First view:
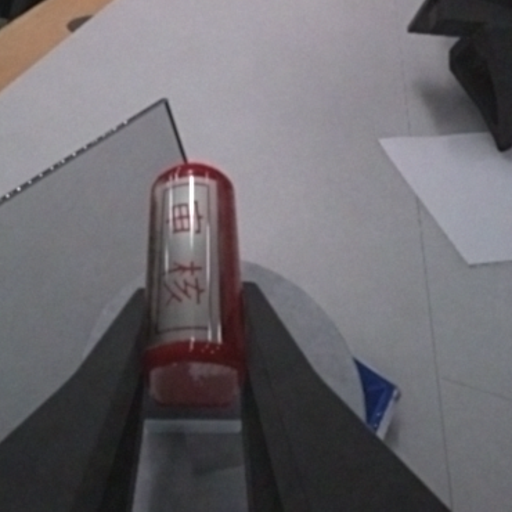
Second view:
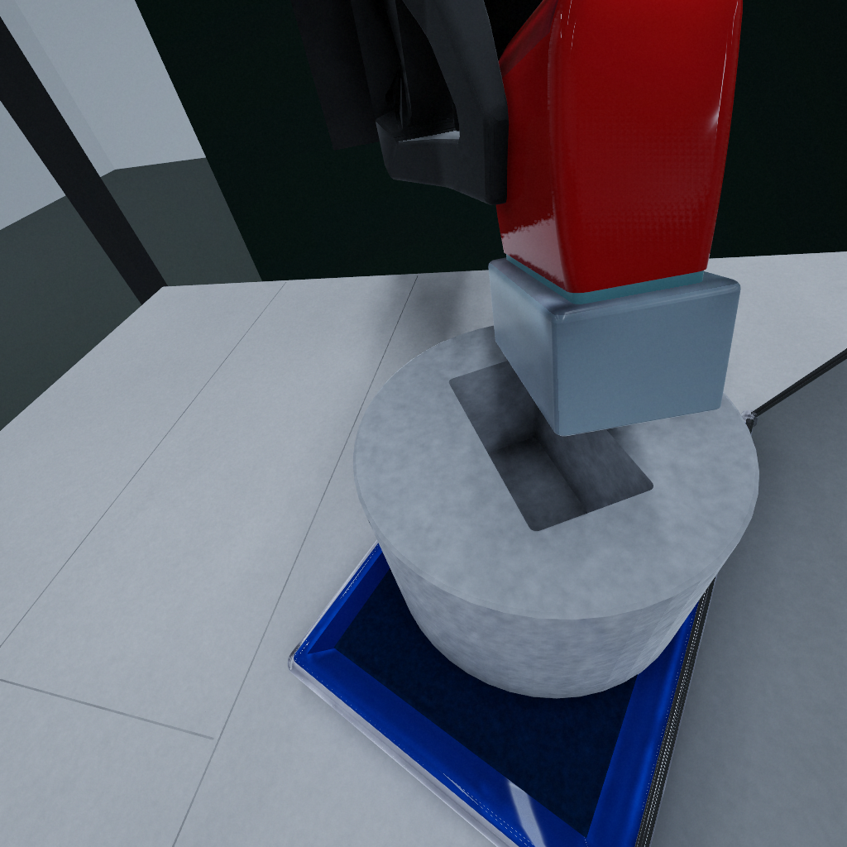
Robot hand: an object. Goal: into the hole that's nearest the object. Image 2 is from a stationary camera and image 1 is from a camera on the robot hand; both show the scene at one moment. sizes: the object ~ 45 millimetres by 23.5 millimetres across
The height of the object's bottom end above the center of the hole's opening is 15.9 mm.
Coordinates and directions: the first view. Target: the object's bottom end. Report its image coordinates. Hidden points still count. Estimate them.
[191, 330]
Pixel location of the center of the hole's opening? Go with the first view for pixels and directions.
[217, 370]
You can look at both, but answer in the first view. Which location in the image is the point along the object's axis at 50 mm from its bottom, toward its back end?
[193, 254]
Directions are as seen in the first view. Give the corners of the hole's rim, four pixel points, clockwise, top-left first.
[163, 305], [236, 293], [287, 455], [192, 476]
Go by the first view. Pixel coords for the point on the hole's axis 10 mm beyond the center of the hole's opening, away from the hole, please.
[219, 350]
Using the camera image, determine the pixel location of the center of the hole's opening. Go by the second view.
[535, 425]
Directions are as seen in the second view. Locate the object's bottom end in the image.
[581, 366]
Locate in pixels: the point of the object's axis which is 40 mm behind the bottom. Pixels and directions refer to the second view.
[581, 106]
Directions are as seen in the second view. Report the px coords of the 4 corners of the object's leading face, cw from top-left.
[494, 340], [596, 321], [725, 409], [557, 438]
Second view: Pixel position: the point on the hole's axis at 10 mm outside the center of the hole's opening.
[536, 390]
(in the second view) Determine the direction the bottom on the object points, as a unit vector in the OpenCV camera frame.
[0.17, 0.86, 0.48]
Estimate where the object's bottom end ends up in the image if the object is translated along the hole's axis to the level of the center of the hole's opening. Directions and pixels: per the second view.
[574, 425]
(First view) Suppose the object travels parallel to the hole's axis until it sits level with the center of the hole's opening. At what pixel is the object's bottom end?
[190, 363]
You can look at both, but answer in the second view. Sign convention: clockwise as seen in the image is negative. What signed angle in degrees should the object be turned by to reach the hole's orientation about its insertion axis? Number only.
10.8
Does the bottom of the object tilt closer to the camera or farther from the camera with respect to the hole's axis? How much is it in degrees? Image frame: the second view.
Closer, 16.0°
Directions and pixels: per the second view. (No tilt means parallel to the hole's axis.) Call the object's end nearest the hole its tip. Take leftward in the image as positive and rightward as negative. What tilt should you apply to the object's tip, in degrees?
5.0°
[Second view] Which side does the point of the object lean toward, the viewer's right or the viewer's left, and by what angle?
The viewer's right, 5.0°
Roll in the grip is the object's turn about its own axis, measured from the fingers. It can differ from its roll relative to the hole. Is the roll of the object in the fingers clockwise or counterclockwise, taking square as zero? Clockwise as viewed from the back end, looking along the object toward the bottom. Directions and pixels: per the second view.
Counterclockwise
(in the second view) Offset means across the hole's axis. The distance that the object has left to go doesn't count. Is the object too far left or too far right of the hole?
right
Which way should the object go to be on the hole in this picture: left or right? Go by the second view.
left
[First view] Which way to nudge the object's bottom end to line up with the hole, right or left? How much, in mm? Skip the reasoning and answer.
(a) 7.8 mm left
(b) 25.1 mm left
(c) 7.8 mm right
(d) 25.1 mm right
c
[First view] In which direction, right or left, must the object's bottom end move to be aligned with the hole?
Right
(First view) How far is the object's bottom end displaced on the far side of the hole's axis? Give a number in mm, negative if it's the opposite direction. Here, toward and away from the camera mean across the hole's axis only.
1.2
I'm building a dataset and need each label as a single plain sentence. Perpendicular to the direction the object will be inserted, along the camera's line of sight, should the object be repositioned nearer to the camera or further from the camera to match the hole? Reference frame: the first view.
It should be repositioned nearer to the camera.
